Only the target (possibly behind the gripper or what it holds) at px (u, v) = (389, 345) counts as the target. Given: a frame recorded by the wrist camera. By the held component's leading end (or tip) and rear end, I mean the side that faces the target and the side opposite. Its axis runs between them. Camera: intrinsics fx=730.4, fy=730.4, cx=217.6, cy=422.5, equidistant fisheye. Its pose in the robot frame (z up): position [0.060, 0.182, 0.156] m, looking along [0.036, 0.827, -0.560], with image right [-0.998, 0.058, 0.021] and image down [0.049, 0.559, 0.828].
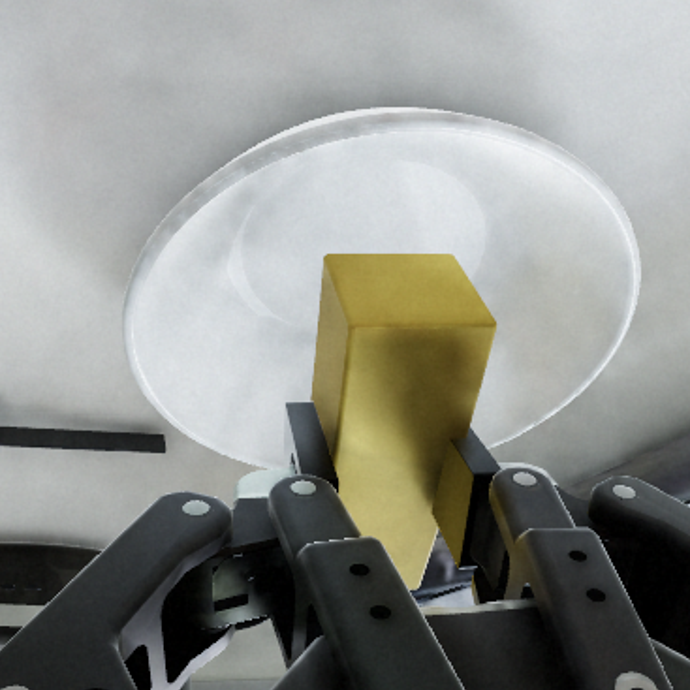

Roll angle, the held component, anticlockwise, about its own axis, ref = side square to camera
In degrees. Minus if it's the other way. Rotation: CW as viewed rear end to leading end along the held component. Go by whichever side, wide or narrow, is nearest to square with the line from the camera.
-18
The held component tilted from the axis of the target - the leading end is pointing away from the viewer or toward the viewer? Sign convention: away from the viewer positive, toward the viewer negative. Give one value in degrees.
13
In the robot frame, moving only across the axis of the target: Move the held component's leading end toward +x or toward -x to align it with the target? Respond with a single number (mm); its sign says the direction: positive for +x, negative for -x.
-8
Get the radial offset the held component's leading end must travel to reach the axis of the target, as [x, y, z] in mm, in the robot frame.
[-7.9, -1.4, 0.0]
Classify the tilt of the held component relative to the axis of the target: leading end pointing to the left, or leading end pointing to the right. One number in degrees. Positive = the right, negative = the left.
-4
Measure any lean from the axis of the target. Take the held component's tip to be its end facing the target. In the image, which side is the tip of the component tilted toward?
Left
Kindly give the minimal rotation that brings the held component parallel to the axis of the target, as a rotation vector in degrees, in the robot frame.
[-14, 1, 0]
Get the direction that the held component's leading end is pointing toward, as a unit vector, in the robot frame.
[0.02, 0.24, -0.97]
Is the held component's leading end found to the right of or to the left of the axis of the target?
left
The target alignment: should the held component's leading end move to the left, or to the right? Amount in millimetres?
right, 8 mm
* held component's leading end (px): (367, 403)
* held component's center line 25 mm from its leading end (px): (387, 479)
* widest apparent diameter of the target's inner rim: 493 px
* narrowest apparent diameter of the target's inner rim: 333 px
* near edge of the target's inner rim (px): (349, 139)
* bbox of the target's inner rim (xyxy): [136, 133, 622, 472]
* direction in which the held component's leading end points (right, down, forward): [-0.02, -0.67, 0.74]
